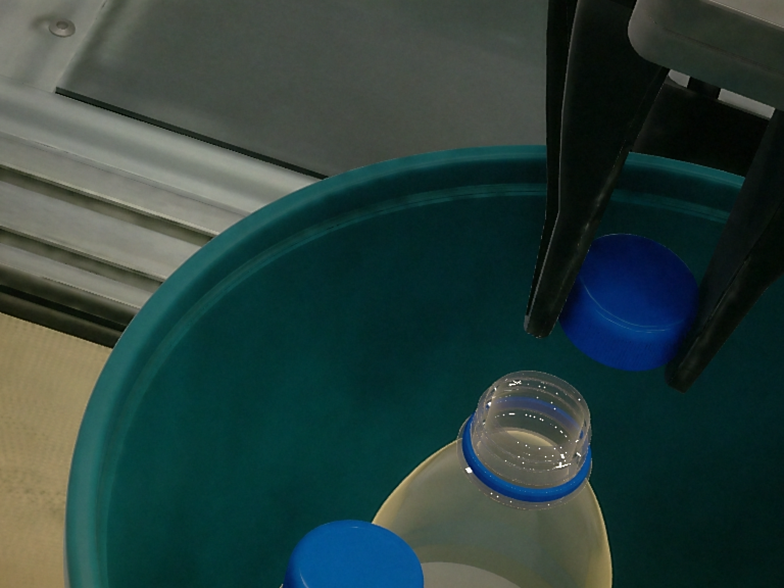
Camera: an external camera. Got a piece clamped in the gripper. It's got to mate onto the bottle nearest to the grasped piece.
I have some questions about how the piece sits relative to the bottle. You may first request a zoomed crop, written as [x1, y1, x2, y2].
[390, 180, 770, 560]
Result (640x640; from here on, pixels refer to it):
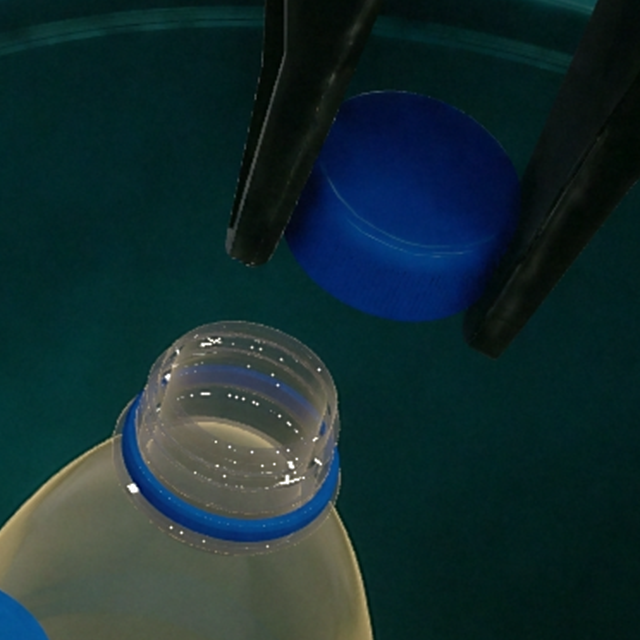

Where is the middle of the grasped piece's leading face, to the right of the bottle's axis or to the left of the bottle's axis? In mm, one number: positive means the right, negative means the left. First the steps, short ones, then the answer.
Bottom at (389, 230), bottle at (249, 386)
Gap along the axis ≈ 27.8 mm
Pushed straight on, it lands at (342, 368)
Its miss has a component of 82.7 px to the right
Scale that way ≈ 7.3 px/mm
Offset = 82.7 / 7.3 = 11.3 mm
Answer: +11.3

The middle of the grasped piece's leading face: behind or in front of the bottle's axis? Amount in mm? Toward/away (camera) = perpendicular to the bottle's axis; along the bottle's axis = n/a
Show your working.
Bottom at (389, 230), bottle at (249, 386)
Gap along the axis ≈ 27.8 mm
Pushed straight on, it lands at (342, 368)
Its miss has a component of 45.9 px away from the viewer
Scale that way ≈ 5.22 px/mm
Offset = 45.9 / 5.22 = 8.8 mm
Answer: 8.8 mm behind

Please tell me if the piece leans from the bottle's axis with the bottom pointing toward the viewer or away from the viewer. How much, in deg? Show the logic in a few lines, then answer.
Bottom at (389, 230)
10 mm back along its center line: (411, 184)
If it were straight, that would be at (406, 179)
The difference has a component of 3.7 px toward the viewer
At about 5.17 px/mm, that's 3.7 / 5.17 = 0.7 mm
Its top leans asin(0.7 / 10) = 4° that way, so its bottom points away from the viewer
Answer: 4° away

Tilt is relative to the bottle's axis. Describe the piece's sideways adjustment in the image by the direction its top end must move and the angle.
Left, 5°

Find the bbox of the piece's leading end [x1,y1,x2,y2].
[279, 141, 498, 322]

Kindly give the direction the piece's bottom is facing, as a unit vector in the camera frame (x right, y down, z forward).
[-0.23, 0.62, 0.75]

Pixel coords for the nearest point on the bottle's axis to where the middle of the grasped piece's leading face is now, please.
(293, 248)
